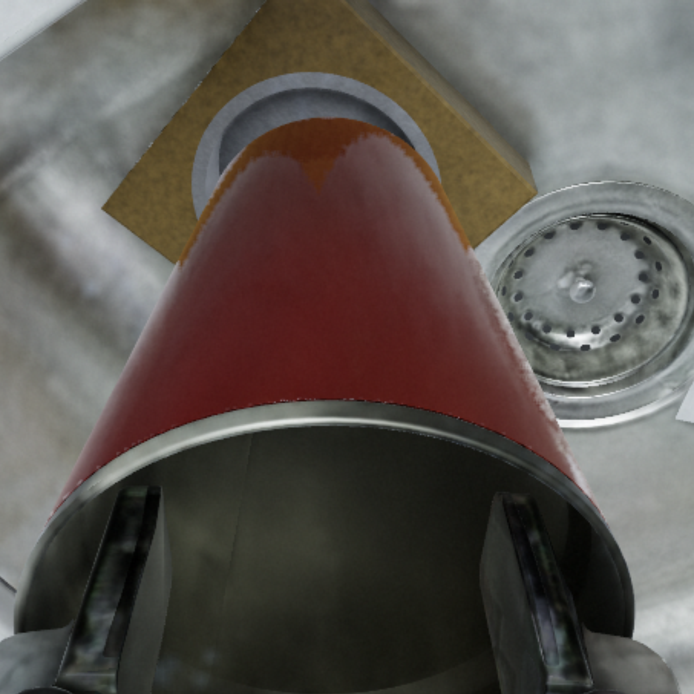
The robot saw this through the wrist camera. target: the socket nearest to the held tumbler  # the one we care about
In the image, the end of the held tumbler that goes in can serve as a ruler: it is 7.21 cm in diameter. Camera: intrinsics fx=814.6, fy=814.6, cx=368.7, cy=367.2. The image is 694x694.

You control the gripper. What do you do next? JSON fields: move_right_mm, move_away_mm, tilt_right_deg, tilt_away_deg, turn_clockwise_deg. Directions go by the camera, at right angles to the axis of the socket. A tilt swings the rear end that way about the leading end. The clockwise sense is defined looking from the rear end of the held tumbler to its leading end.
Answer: {"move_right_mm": -6.4, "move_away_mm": 10.0, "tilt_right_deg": -4, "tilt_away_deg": 2, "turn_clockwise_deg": 0}
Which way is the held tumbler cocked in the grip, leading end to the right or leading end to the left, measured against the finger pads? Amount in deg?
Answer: 0°
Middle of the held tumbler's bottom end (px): (330, 236)
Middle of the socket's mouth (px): (316, 200)
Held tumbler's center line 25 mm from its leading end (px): (330, 276)
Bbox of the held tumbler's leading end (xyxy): [208, 115, 449, 338]
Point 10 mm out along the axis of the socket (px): (313, 212)
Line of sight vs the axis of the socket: 24°
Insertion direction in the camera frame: [0.04, -0.58, 0.82]
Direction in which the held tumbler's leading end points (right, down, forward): [-0.04, -0.56, 0.83]
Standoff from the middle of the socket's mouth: 43.7 mm
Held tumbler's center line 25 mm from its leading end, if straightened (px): (322, 278)
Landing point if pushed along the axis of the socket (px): (341, 177)
